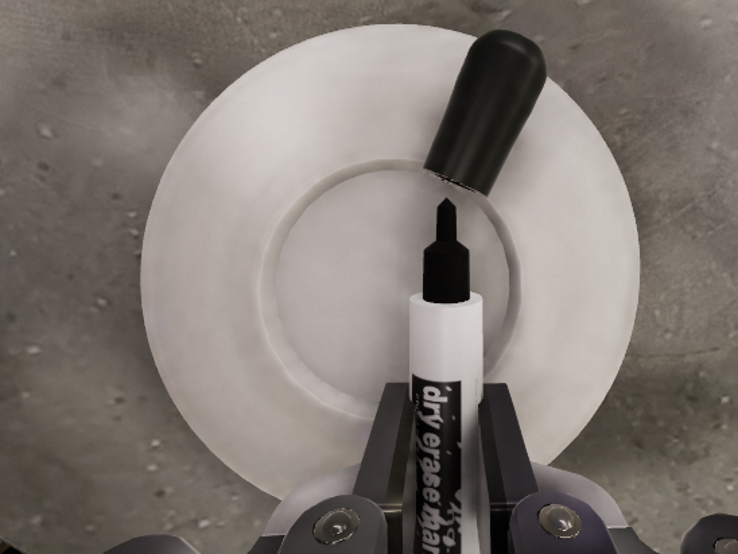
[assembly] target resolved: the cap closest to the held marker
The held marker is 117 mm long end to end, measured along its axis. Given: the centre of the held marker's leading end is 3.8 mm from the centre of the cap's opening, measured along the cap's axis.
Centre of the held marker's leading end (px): (446, 197)
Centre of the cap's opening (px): (455, 182)
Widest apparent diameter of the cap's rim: 47 px
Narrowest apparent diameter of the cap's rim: 2 px
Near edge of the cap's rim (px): (455, 181)
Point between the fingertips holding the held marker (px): (445, 427)
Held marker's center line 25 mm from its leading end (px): (446, 316)
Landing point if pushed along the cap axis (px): (454, 180)
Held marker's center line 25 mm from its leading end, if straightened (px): (397, 307)

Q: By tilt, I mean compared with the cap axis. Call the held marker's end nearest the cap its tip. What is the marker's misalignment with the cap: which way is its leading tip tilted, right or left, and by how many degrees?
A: Left, 24 degrees

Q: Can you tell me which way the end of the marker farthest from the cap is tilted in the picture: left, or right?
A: Right

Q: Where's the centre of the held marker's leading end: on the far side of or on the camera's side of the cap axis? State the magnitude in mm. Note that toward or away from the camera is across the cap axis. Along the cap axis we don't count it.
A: Unclear from this view: somewhere between 13.0 mm to the camera's side and 13.0 mm to the far side. A closer look or another angle would help.
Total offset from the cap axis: 7.8 mm
